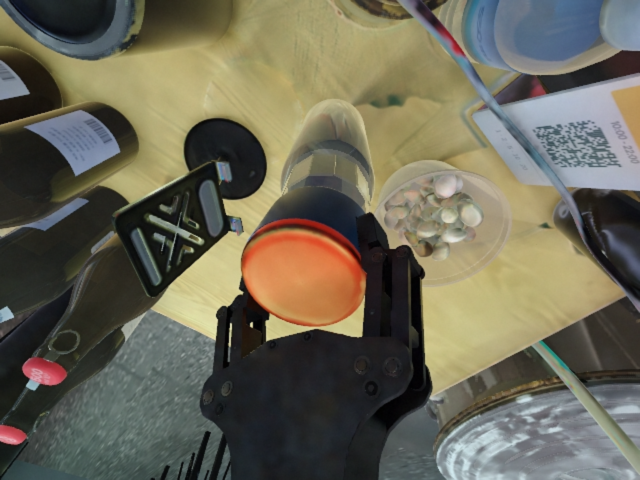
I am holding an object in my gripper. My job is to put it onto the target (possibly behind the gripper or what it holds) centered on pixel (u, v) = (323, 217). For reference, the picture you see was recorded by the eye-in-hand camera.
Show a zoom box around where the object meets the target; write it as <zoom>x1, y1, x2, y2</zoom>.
<zoom>200, 70, 410, 280</zoom>
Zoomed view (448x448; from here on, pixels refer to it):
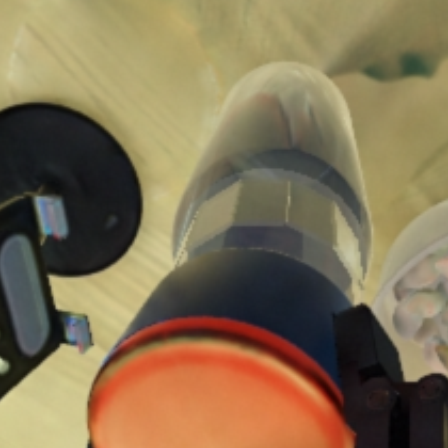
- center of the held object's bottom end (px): [253, 356]
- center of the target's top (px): [263, 314]
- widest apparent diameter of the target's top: 201 px
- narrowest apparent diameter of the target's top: 174 px
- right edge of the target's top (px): [364, 326]
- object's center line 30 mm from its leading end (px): [226, 422]
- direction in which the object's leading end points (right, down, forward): [0.20, -0.51, 0.84]
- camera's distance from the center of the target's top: 18.1 cm
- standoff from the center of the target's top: 11.3 mm
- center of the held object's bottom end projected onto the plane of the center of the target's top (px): [256, 334]
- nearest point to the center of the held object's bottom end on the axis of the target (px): [261, 336]
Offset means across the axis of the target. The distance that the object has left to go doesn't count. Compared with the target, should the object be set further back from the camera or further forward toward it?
Further forward
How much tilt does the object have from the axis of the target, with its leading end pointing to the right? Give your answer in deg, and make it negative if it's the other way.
8.1
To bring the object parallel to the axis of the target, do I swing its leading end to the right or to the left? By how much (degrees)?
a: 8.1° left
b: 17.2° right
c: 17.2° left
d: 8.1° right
a
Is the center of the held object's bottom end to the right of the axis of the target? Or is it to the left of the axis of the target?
left
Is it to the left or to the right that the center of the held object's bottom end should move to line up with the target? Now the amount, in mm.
right, 1.5 mm
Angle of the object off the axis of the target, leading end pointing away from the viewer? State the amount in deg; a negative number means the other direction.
2.1
